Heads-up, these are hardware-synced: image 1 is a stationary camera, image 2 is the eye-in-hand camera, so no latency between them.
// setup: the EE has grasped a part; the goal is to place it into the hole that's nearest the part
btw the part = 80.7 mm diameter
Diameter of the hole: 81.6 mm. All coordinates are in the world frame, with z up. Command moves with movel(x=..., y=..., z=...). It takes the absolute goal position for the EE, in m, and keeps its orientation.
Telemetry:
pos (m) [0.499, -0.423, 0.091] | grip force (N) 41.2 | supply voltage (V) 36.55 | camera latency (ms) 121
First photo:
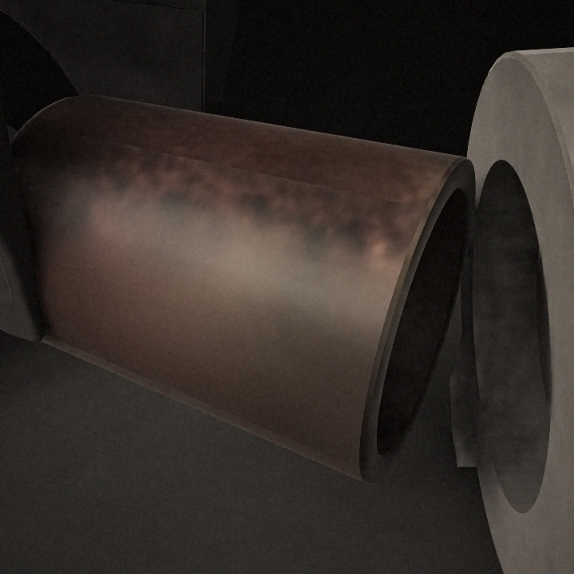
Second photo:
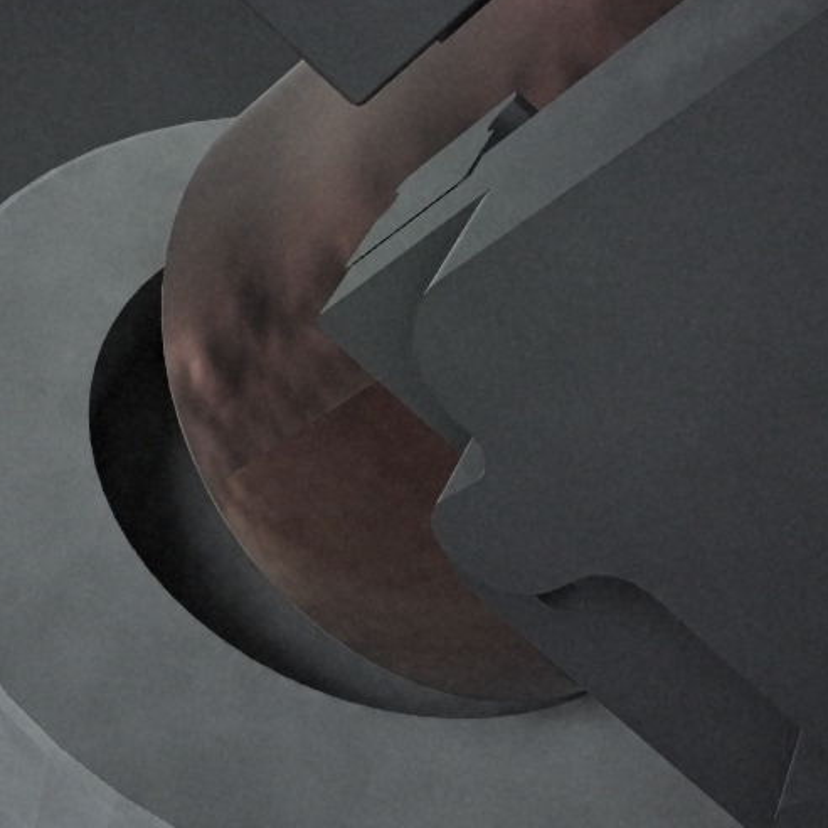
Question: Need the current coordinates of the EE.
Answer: [0.499, -0.423, 0.091]

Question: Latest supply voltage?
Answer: 36.55 V
